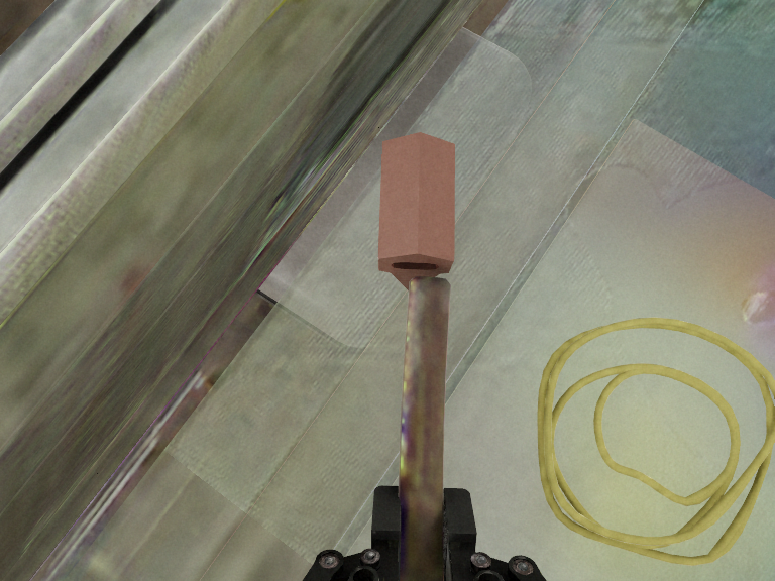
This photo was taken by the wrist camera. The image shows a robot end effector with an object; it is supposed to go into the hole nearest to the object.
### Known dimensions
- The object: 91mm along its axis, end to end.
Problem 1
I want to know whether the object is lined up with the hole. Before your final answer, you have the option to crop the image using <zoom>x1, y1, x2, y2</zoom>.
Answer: <zoom>290, 170, 530, 410</zoom>
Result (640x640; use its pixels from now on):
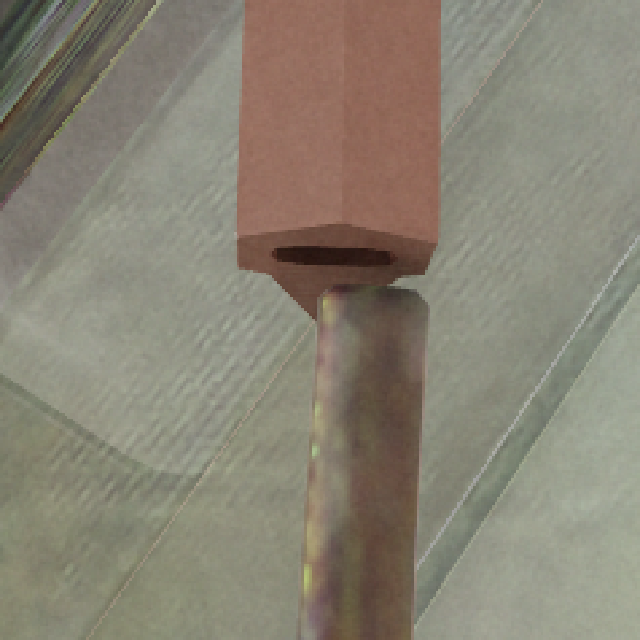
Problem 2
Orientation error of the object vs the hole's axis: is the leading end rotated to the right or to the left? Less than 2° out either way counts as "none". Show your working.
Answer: Leading end at (373, 288)
30 mm back along its center line: (365, 548)
If it were straight, that would be at (369, 547)
The difference has a component of 3.9 px to the left
At about 8.9 px/mm, that's 3.9 / 8.9 = 0.4 mm
Its tail end leans asin(0.4 / 30) = 1° that way, so its leading end points to the right
=> none
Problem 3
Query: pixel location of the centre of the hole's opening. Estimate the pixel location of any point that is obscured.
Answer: (334, 256)
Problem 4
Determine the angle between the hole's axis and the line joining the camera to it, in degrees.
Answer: 74
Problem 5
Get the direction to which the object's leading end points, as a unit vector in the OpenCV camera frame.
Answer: [0.04, -0.98, 0.20]
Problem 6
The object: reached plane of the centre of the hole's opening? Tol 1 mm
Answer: No
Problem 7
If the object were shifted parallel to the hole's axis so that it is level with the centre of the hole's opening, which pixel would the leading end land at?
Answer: (373, 260)
